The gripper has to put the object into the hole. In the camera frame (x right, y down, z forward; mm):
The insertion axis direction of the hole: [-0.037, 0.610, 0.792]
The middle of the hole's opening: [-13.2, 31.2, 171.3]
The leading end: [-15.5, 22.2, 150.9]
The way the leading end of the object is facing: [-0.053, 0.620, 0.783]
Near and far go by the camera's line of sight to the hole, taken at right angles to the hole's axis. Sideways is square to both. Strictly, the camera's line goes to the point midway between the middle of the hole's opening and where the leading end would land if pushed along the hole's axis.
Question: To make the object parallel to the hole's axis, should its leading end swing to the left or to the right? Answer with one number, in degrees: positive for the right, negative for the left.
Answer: 1

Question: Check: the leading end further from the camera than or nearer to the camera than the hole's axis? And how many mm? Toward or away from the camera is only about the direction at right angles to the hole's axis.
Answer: 5.0 mm nearer

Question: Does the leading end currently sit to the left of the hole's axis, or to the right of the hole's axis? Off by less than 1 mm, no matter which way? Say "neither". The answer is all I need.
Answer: Left

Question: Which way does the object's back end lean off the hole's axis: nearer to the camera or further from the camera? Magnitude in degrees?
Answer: 1° further
